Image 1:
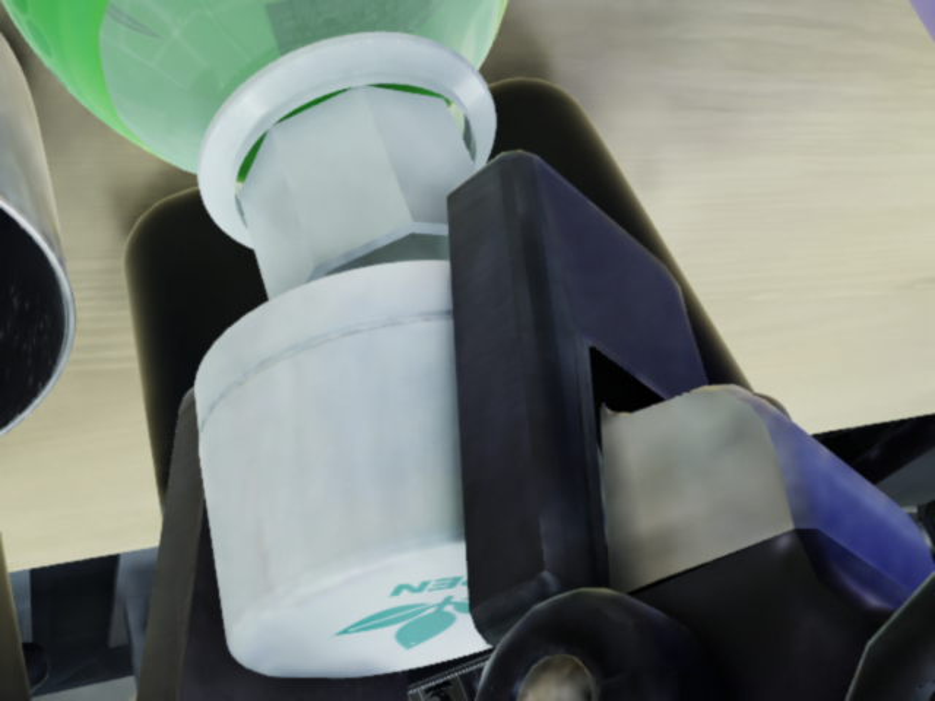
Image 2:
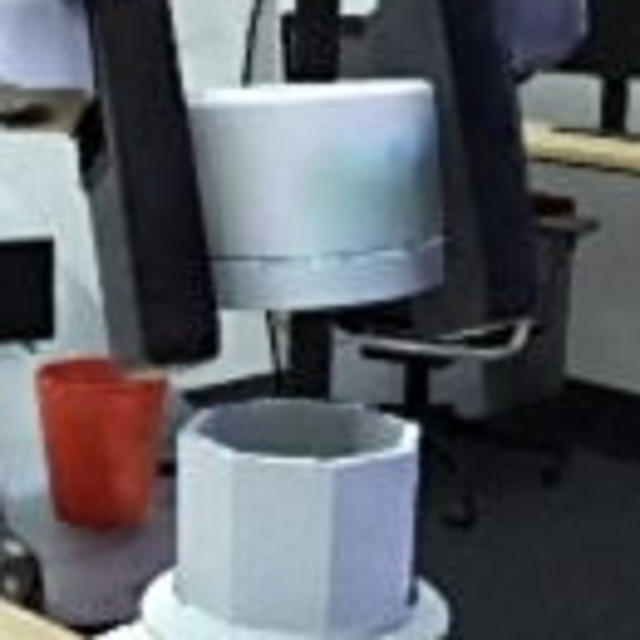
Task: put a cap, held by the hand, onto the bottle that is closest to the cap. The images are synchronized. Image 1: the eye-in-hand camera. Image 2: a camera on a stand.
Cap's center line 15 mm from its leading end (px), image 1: [419, 540]
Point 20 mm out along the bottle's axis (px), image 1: [472, 486]
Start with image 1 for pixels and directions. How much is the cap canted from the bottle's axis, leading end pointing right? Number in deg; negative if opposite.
5
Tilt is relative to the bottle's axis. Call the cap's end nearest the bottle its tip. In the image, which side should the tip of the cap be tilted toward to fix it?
Left
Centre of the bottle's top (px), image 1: [405, 304]
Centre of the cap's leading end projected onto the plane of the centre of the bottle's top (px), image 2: [299, 398]
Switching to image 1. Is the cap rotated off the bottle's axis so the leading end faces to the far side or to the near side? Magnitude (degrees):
1 deg to the near side
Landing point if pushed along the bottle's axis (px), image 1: [339, 250]
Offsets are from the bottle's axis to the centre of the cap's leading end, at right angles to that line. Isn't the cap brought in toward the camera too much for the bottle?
Yes
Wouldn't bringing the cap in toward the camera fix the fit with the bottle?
No
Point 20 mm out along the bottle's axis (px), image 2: [307, 229]
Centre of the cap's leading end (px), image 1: [379, 367]
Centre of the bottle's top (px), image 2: [301, 429]
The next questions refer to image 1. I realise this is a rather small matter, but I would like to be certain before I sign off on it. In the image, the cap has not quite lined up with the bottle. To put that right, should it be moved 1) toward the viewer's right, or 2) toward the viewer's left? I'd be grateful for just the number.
1
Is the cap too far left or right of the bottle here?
left
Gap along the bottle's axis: 12 mm
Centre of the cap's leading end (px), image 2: [302, 285]
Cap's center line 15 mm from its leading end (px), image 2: [292, 143]
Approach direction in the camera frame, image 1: [-0.32, -0.81, 0.49]
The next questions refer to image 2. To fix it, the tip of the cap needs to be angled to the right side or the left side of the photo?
It needs to be angled to the left side.
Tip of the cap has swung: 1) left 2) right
2
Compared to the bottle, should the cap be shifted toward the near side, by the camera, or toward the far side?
Toward the near side, 12 mm.
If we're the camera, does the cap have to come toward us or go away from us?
toward us
